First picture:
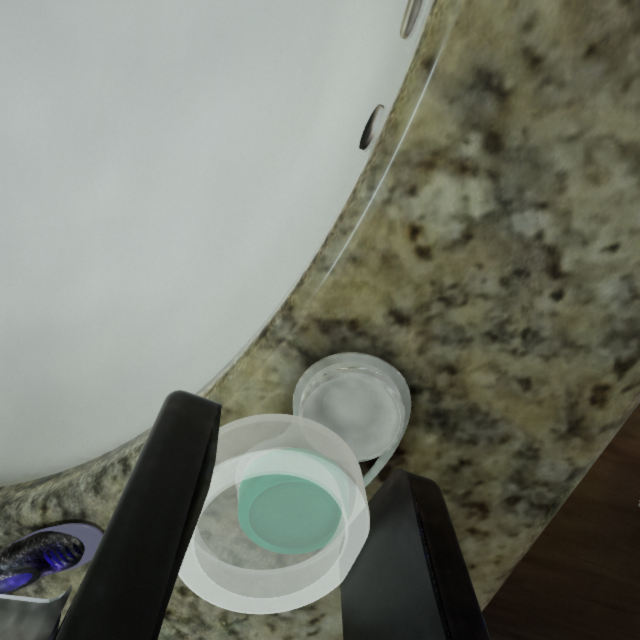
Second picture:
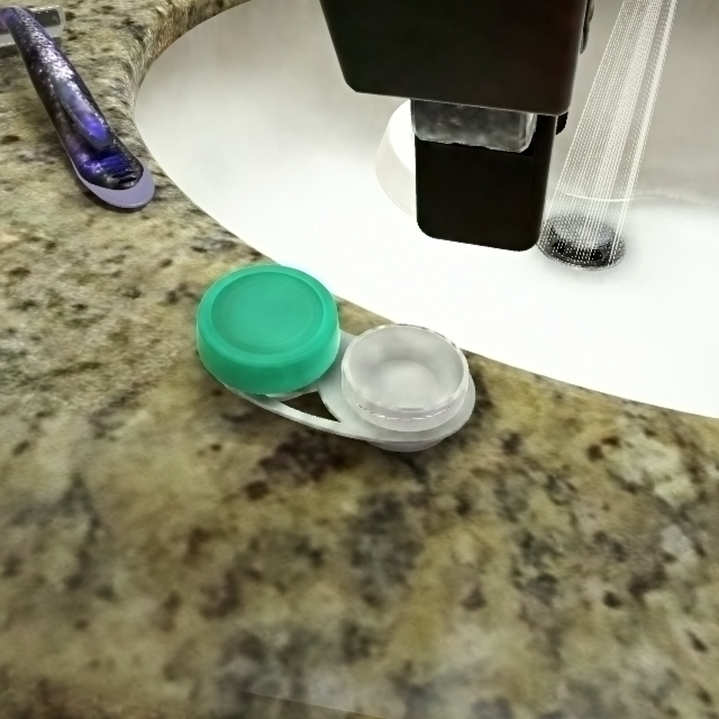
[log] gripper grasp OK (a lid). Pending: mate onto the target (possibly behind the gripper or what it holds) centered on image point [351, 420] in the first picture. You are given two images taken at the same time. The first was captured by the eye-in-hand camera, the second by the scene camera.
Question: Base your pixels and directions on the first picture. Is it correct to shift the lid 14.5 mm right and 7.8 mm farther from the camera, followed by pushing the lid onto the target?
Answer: Not yet. Swing the lid's tail end 11° left and 6° farther from the camera, pivoting on its leading end. Then make that move, and slide it straight on.
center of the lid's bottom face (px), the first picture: (270, 498)
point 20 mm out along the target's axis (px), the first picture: (351, 475)
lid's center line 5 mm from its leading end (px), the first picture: (271, 519)
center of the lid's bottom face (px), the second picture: (454, 177)
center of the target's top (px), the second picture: (406, 365)
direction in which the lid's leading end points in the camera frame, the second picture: [-0.17, 0.57, 0.80]
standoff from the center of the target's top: 36.9 mm
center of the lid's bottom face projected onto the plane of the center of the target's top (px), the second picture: (432, 319)
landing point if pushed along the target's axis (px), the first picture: (296, 387)
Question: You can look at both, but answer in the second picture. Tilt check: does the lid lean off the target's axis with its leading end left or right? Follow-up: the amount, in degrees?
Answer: left, 8°
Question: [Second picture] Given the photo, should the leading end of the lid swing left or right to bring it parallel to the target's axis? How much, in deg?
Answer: right, 8°
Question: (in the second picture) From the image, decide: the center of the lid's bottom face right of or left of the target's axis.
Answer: right
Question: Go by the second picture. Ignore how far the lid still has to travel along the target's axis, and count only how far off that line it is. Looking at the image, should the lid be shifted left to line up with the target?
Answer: Yes
